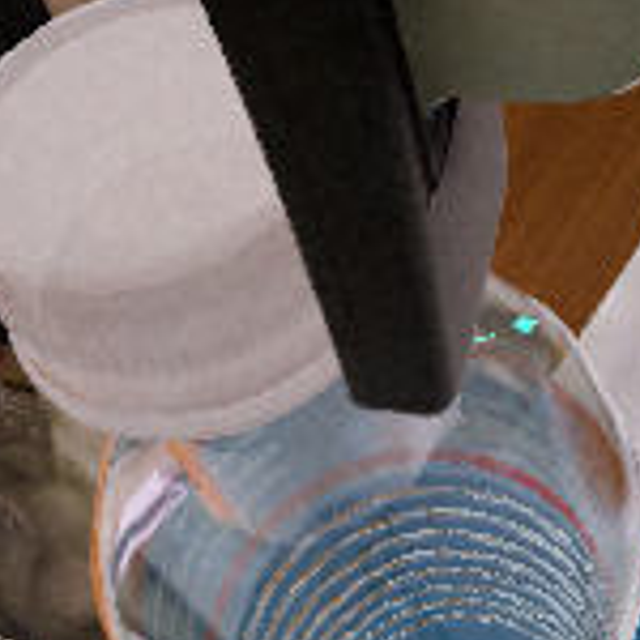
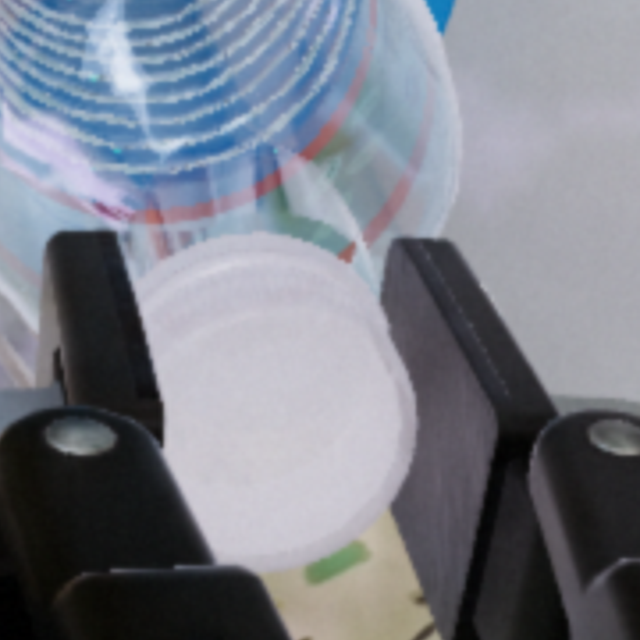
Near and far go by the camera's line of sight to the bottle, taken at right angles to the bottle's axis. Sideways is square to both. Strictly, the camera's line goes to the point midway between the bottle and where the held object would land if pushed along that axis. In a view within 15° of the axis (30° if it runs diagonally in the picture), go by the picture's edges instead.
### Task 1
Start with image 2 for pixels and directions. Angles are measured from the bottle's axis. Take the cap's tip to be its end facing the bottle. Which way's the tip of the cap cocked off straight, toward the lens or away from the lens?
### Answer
Away

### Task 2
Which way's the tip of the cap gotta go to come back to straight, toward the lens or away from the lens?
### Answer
Toward

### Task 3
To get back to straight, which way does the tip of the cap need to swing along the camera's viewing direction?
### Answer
Toward the camera

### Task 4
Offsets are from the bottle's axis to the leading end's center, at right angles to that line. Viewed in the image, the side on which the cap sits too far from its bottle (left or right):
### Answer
Left
